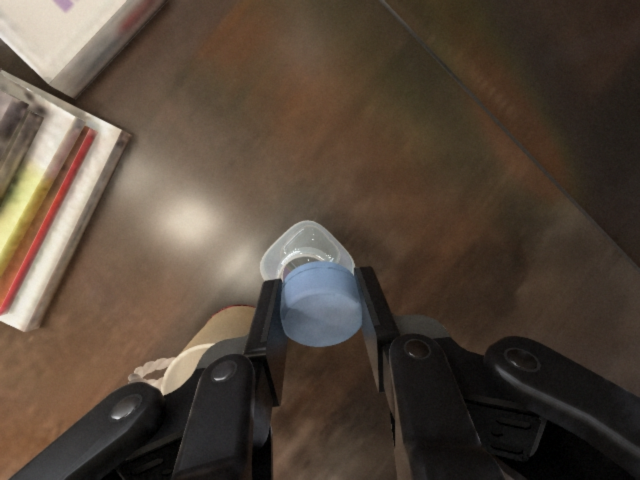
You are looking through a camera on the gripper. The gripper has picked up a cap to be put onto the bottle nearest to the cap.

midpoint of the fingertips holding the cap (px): [320, 293]
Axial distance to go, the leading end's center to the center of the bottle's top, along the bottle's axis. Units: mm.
Hard to tell from nearly end-on: probably 7 to 20 mm. A side view would help.
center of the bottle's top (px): [305, 283]
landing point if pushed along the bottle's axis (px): [318, 283]
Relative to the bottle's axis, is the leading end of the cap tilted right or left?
left
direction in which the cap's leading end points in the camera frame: [-0.07, -0.54, 0.84]
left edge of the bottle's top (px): [276, 283]
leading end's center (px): [319, 290]
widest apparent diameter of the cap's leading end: 77 px
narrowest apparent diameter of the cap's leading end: 56 px
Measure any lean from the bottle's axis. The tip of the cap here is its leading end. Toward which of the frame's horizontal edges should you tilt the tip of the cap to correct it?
Toward the bottom edge
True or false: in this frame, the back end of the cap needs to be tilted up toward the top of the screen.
True
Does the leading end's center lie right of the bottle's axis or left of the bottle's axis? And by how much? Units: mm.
6.3 mm right
